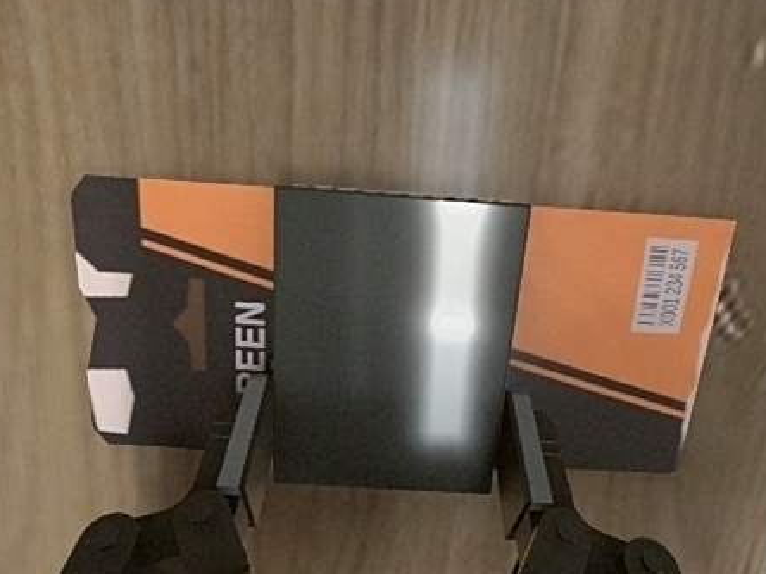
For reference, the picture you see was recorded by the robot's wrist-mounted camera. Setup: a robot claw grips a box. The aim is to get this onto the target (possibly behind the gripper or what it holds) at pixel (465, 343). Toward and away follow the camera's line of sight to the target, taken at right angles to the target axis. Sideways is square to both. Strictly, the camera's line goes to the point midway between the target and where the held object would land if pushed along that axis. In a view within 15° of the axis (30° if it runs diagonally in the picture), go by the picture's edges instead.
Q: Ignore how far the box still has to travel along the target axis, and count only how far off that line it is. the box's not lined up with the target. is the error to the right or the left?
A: to the left

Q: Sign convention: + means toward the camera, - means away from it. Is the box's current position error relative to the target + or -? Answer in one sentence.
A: The error is +.

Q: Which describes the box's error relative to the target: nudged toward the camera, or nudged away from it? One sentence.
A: It's nudged toward the camera.
